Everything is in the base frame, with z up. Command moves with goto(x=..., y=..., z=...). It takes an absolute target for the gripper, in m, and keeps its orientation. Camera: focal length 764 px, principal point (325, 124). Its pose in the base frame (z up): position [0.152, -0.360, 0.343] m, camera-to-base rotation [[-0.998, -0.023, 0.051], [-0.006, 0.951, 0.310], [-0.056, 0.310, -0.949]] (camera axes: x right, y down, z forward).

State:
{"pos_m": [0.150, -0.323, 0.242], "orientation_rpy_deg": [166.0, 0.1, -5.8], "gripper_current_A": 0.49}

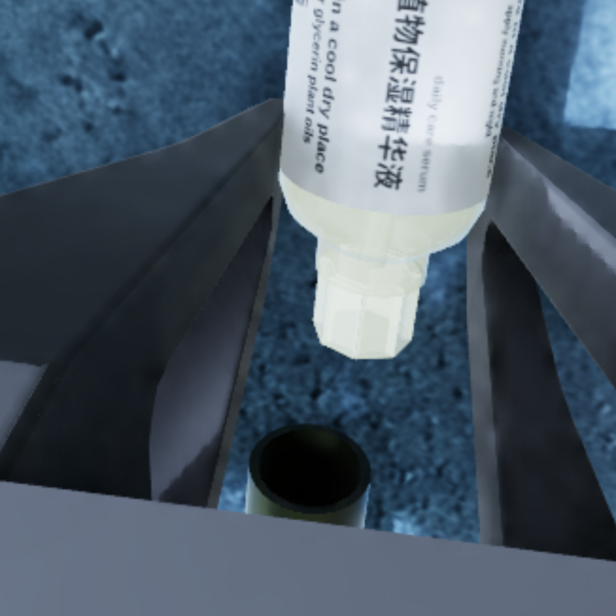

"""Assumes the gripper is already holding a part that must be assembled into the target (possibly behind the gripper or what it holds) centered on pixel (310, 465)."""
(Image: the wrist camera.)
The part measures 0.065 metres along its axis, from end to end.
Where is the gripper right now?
[0.150, -0.323, 0.242]
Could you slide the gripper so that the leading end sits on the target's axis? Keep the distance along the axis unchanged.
goto(x=0.155, y=-0.323, z=0.243)
